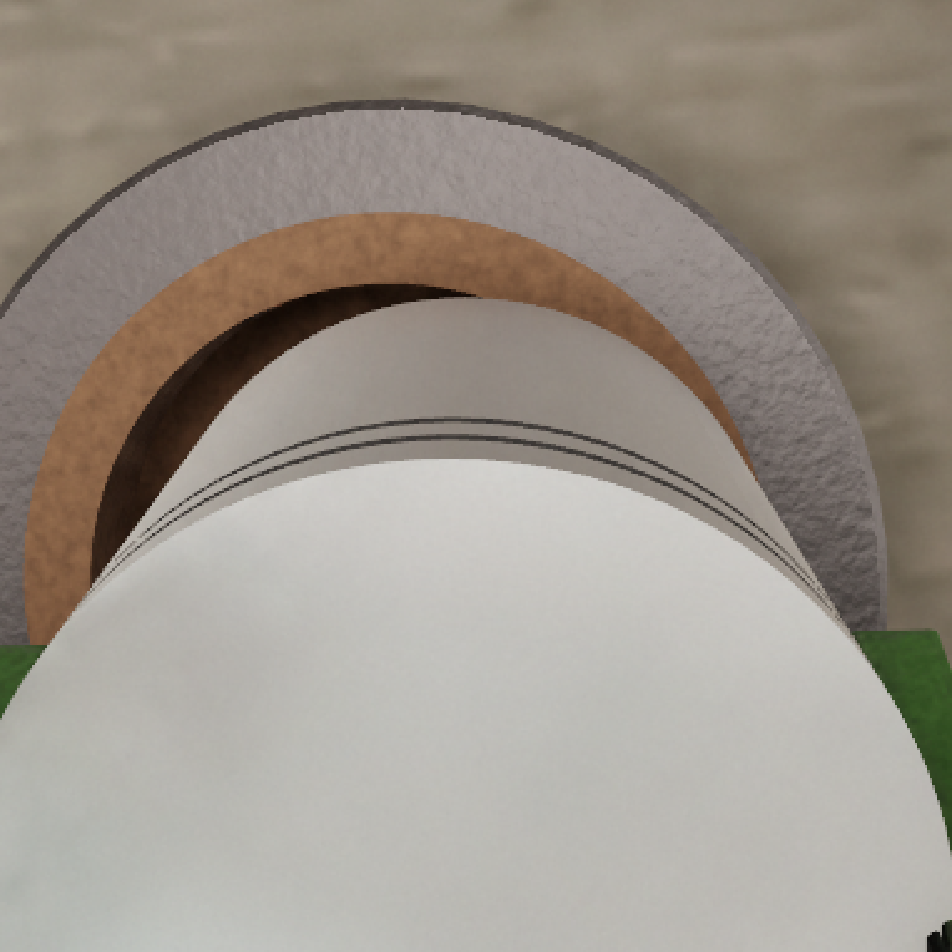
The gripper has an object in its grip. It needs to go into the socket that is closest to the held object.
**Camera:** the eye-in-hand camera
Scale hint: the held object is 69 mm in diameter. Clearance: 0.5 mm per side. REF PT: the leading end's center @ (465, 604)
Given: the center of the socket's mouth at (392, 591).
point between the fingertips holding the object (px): (458, 693)
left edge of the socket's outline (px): (90, 585)
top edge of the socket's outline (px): (391, 283)
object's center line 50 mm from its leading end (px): (458, 798)

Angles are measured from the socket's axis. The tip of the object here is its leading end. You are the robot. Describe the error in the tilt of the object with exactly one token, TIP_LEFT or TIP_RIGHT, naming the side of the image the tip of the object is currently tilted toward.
TIP_LEFT

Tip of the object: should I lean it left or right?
Right.

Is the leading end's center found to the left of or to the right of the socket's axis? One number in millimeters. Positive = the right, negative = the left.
8.6

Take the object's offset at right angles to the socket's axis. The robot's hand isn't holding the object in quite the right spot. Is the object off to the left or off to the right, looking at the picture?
It's off to the right.
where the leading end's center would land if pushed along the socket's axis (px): (467, 597)

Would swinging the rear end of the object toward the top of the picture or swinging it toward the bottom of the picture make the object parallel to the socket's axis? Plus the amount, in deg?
up, 4°

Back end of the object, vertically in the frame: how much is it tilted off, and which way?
4°, down
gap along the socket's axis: 3.5 mm
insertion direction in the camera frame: [0.08, -0.10, 0.99]

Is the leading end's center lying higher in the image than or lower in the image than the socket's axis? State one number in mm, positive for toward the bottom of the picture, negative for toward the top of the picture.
0.5
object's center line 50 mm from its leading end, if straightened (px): (418, 754)
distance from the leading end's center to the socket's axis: 8.6 mm
